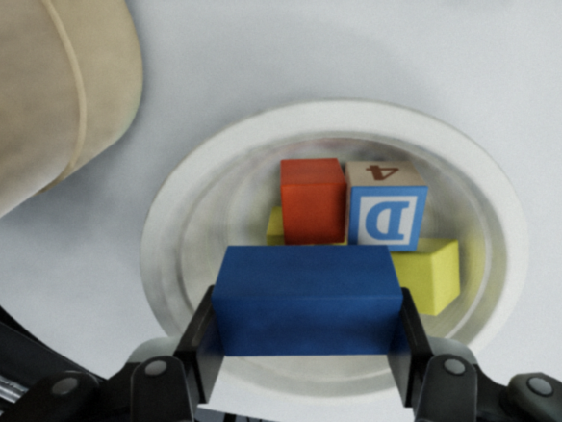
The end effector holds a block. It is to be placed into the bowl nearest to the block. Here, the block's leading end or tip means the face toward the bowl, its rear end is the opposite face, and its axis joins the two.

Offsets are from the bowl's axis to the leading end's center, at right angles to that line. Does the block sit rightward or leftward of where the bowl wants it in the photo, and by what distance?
Leftward, 10.3 mm

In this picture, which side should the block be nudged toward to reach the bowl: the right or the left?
It should be nudged toward the right.

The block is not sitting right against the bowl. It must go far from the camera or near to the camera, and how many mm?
Far from the camera, by 16.6 mm.

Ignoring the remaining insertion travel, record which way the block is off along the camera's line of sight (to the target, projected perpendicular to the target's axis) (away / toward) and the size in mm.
Toward, 16.6 mm
